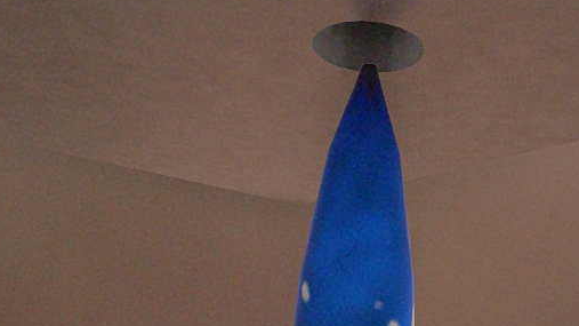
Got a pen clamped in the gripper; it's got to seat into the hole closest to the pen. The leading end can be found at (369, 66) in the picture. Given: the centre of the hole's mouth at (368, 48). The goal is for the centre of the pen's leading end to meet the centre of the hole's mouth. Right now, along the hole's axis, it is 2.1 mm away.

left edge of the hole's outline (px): (311, 44)
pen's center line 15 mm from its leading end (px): (360, 202)
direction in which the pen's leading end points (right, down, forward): [0.04, -0.91, 0.41]
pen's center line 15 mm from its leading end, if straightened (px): (359, 206)
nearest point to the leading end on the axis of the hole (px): (366, 66)
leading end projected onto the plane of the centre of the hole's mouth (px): (370, 49)
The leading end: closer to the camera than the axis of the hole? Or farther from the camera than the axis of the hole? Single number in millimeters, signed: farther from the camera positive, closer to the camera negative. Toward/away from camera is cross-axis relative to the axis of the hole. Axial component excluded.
0.0
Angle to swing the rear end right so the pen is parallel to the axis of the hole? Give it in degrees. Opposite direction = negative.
0
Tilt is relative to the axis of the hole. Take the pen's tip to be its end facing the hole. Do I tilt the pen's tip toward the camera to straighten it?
Yes.
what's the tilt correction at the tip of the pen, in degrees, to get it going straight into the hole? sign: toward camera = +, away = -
+5°
